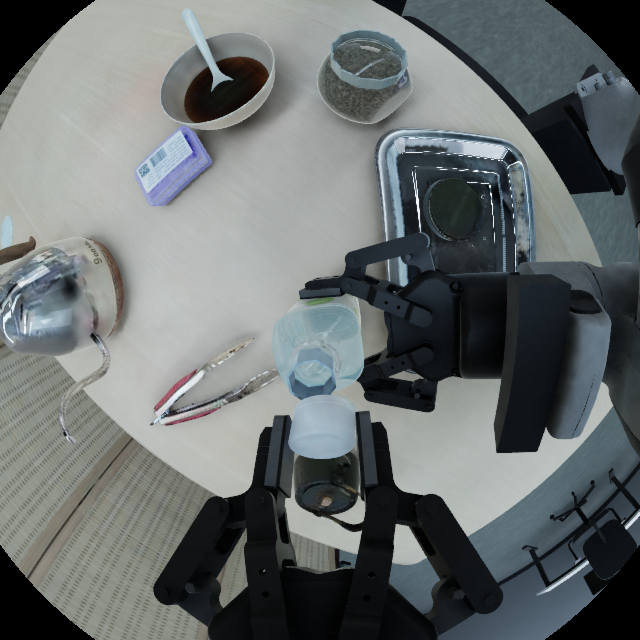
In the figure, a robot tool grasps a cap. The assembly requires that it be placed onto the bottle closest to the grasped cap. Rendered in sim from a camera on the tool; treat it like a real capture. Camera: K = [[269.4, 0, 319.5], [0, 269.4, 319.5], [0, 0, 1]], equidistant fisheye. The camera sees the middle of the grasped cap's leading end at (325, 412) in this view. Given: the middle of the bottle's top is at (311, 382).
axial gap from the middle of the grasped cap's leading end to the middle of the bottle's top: 12.4 mm
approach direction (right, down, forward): [0.03, -0.28, 0.96]
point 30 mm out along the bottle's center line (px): (307, 415)
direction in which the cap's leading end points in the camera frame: [0.02, -0.62, 0.79]
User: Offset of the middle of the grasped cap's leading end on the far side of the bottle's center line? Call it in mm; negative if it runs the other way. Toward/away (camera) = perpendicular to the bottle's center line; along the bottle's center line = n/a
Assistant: 10.5
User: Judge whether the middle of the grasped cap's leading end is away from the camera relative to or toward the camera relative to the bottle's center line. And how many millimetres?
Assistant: away, 10.5 mm
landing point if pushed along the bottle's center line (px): (325, 399)
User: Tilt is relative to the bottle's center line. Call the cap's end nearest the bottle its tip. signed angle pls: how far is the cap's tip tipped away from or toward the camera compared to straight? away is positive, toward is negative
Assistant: -21.7°
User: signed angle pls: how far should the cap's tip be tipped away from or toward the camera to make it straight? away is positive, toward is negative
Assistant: +21.7°
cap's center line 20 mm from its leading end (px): (324, 447)
